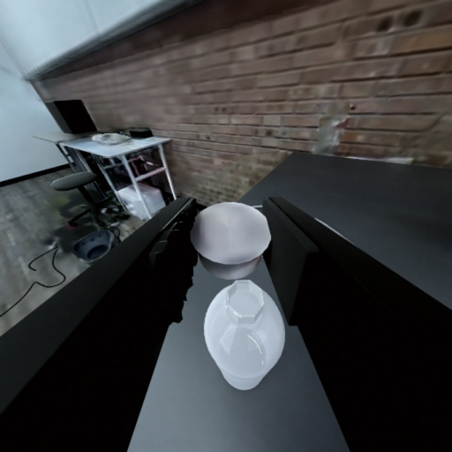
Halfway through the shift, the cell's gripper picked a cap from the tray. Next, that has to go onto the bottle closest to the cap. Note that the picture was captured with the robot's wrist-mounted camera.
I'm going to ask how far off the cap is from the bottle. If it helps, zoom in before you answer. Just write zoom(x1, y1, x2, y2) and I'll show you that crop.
zoom(180, 220, 320, 360)
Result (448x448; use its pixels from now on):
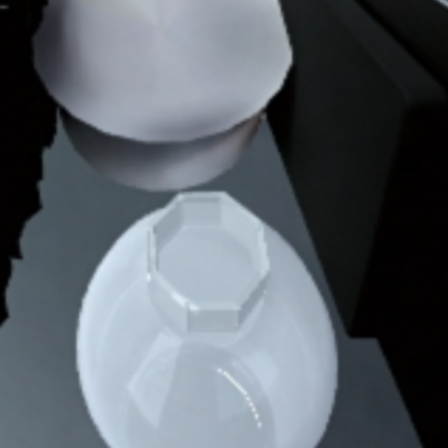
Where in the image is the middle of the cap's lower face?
(160, 94)
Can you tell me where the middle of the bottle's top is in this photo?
(206, 245)
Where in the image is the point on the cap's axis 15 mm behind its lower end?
(161, 33)
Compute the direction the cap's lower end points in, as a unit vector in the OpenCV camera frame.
[0.01, 0.67, 0.74]
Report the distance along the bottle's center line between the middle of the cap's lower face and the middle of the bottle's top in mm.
44.5 mm
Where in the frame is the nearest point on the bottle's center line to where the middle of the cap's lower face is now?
(211, 111)
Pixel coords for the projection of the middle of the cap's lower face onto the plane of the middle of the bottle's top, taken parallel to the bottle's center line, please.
(169, 229)
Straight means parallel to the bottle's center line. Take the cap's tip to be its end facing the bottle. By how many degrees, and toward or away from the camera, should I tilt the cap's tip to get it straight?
6.9 degrees, toward the camera.
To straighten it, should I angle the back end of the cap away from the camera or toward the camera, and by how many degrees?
Away from the camera, 6.9 degrees
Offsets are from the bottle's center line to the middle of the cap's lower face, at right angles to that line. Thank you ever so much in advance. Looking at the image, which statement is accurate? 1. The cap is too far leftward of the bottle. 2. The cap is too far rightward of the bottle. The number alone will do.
1
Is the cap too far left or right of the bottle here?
left
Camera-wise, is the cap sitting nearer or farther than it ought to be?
farther
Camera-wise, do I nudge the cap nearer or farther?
nearer
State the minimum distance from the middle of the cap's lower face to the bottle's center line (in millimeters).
8.6 mm
